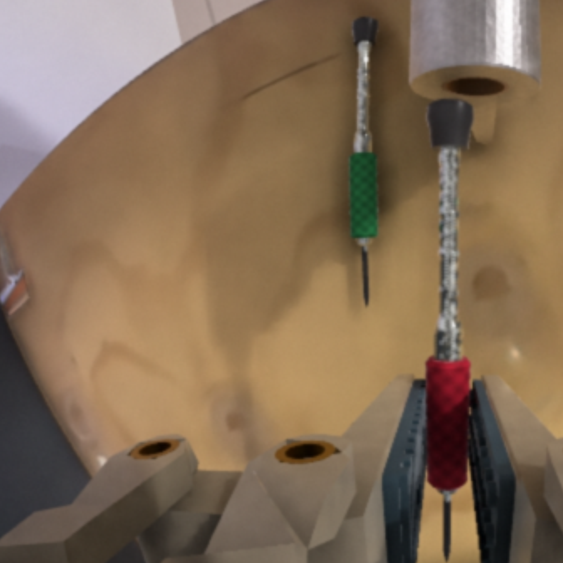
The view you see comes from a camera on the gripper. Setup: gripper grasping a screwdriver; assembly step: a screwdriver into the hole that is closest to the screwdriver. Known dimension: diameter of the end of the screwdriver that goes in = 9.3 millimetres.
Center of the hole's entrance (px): x=475, y=87
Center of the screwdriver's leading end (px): x=450, y=104
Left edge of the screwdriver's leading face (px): x=426, y=104
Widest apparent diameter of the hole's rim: 59 px
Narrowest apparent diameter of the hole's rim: 18 px
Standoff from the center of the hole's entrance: 5.6 mm
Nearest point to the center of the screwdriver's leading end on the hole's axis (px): x=475, y=110
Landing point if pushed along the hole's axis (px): x=450, y=80
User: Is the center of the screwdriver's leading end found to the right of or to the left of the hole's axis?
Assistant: Left
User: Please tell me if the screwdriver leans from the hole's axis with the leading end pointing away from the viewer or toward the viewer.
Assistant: Away
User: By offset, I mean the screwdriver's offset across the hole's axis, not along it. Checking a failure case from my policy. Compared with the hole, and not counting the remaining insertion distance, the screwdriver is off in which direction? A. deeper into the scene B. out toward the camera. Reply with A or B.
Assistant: B
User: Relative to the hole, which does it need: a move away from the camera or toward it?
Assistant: away
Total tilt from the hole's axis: 2 deg
